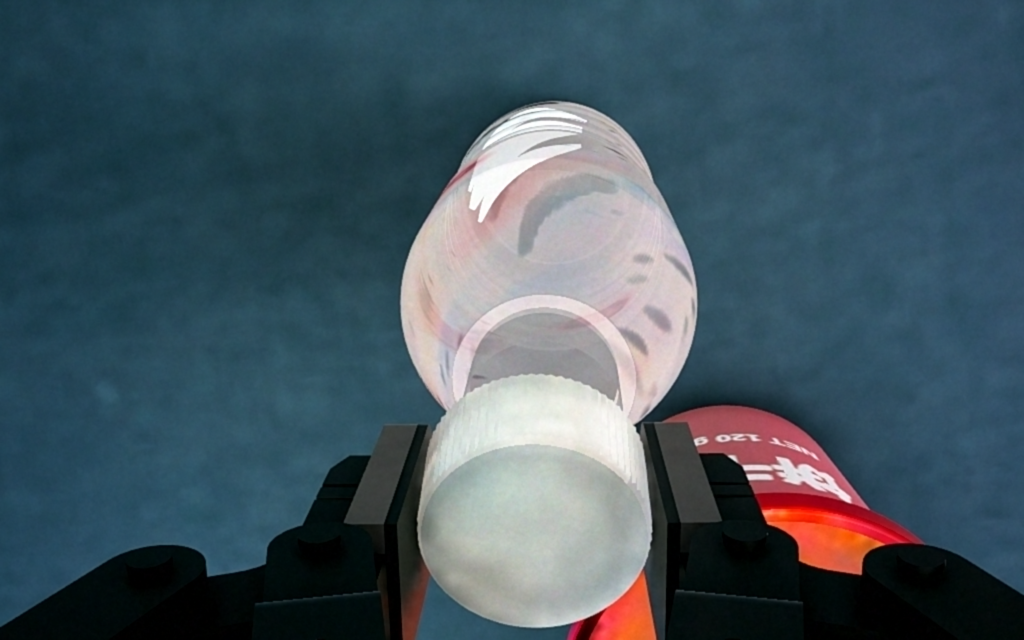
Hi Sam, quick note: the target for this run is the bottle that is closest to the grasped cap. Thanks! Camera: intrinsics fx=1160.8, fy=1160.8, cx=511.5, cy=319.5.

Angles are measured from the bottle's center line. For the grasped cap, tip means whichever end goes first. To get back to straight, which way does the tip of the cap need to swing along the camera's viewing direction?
Away from the camera
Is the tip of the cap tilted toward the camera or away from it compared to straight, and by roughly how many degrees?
Toward the camera, 10.8°
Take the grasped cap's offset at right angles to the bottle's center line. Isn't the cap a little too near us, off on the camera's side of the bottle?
No
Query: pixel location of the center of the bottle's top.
(543, 385)
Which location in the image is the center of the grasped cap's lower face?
(535, 467)
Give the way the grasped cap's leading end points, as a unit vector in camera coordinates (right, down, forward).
[0.03, -0.45, 0.89]
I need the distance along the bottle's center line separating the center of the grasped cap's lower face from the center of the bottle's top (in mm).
28.7
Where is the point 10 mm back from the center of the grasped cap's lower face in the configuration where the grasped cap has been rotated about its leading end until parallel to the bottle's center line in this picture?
(533, 495)
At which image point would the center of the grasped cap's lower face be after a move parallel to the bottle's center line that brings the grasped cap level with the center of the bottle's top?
(539, 402)
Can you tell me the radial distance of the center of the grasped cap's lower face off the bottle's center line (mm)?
3.2
